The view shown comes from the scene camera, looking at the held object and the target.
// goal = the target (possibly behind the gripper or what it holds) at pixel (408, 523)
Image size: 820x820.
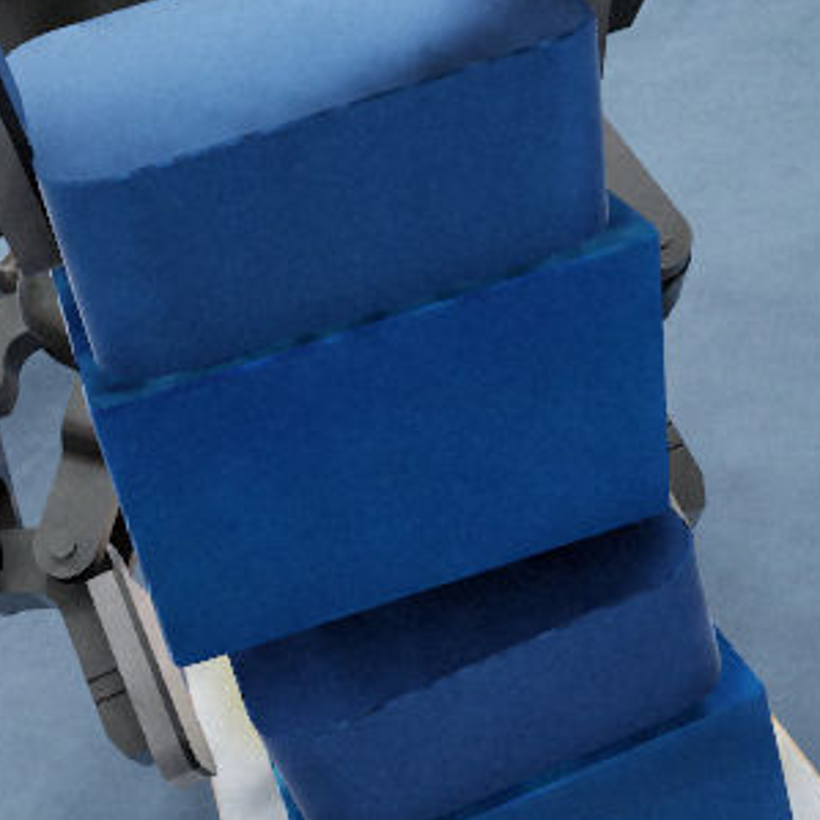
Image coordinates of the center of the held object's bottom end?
[348, 457]

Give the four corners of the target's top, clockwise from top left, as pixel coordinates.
[172, 498], [523, 336], [722, 557], [260, 762]

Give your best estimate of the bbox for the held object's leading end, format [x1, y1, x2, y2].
[100, 297, 677, 671]

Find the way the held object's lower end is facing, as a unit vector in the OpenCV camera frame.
[0.24, 0.79, 0.57]

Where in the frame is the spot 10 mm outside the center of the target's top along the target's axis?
[386, 469]

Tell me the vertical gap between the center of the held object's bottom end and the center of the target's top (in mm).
7.3 mm

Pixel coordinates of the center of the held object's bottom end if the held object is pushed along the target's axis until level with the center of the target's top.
[364, 495]

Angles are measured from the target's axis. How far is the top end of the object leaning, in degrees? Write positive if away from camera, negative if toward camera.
+2°

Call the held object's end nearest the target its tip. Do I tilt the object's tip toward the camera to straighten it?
No.

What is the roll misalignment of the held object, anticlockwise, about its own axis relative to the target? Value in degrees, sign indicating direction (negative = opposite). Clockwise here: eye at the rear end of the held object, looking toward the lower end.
1

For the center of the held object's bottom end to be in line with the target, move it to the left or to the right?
right

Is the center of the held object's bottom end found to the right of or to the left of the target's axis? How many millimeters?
left, 4.1 mm

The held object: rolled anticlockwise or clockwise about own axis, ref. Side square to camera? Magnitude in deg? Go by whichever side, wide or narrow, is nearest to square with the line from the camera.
anticlockwise, 11°

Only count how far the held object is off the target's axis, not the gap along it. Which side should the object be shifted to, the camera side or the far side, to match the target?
The camera side, 9.5 mm.

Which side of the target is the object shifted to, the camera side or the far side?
The far side, 9.5 mm.

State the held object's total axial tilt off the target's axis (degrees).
9°
